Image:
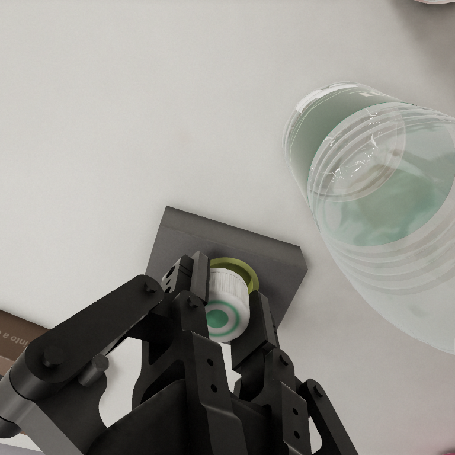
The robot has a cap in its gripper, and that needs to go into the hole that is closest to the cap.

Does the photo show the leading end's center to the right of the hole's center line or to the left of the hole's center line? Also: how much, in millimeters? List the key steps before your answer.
Leading end at (217, 292), hole at (225, 286)
Gap along the axis ≈ 28.7 mm
Pushed straight in, it lands at (218, 262)
Its miss has a component of 6.8 px to the left
Scale that way ≈ 1.75 px/mm
Offset = 6.8 / 1.75 = 3.9 mm
Answer: 3.9 mm left

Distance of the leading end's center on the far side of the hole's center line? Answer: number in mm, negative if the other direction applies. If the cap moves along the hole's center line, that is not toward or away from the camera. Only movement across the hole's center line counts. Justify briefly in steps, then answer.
Leading end at (217, 292), hole at (225, 286)
Gap along the axis ≈ 28.7 mm
Pushed straight in, it lands at (218, 262)
Its miss has a component of 23.7 px nearer to the camera
Scale that way ≈ 1.48 px/mm
Offset = 23.7 / 1.48 = 16.0 mm
Answer: -16.0
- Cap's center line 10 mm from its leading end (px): (217, 305)
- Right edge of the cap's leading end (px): (248, 293)
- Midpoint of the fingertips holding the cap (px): (220, 293)
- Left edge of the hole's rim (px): (197, 286)
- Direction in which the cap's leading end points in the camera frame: [0.00, -0.45, 0.89]
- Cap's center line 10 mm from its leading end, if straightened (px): (217, 305)
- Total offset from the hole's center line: 16.5 mm
